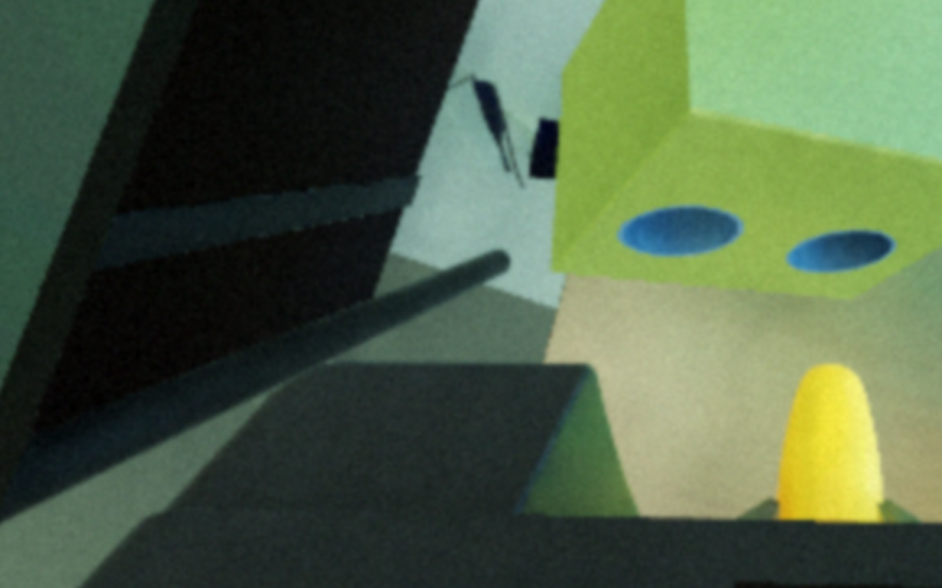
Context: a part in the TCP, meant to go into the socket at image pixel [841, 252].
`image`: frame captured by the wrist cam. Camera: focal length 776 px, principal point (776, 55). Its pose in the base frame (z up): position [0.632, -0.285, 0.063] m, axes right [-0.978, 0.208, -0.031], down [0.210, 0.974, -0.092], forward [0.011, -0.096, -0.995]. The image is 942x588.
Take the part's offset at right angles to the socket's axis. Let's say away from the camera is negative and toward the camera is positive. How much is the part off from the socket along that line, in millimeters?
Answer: -11.2 mm

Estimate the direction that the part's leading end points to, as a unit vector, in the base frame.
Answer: [-0.23, -0.94, -0.27]

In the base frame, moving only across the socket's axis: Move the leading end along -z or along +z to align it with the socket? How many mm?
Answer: +z, 9.8 mm

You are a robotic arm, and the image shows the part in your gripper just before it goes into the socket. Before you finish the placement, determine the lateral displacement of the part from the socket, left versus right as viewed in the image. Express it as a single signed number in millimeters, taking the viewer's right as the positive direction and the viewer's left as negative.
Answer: -5.1 mm

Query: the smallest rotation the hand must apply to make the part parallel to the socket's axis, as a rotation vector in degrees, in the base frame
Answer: [13, -6, 8]

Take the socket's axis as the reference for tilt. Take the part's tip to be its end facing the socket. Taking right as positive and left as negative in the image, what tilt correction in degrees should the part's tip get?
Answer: -9°

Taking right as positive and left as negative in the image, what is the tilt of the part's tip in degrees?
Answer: 9°

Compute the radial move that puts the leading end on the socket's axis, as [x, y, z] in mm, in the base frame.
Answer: [-5.3, -5.2, 9.8]

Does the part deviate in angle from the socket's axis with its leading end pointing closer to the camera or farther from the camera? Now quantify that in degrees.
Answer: Closer, 14°

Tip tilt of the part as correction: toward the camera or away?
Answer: As correction, the tip should be tilted 14° away from the camera.
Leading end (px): (831, 363)
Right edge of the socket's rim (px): (892, 245)
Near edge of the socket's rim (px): (838, 232)
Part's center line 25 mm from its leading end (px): (829, 513)
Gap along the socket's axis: 17.3 mm
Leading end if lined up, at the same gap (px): (855, 344)
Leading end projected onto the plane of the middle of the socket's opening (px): (818, 275)
